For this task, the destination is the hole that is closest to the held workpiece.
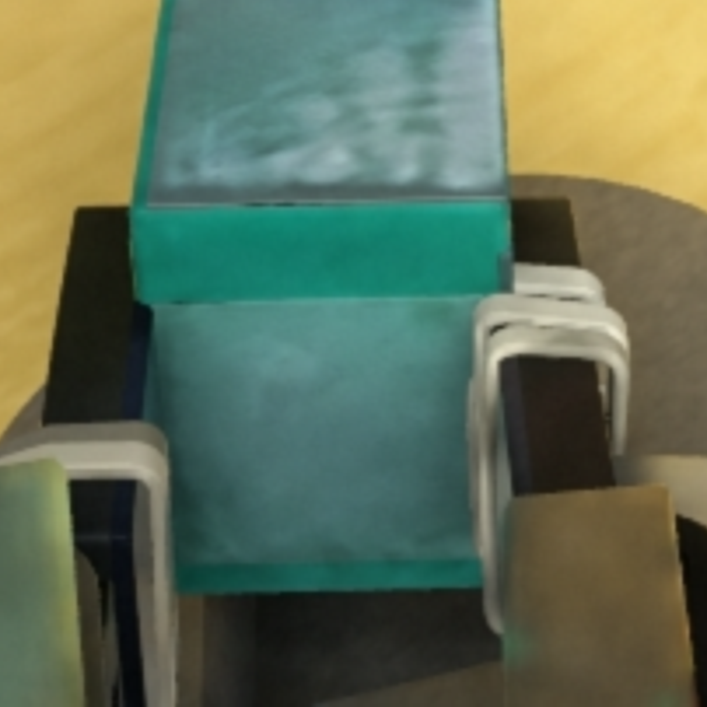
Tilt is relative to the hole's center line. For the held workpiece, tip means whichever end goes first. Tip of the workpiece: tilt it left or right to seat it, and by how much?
Right by 15.0°

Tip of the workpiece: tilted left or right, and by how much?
Left by 15.0°

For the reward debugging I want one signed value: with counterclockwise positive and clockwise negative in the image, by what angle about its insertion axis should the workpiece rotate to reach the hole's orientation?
2.3°

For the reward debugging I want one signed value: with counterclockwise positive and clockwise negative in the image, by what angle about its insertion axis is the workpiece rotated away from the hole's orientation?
-2.3°
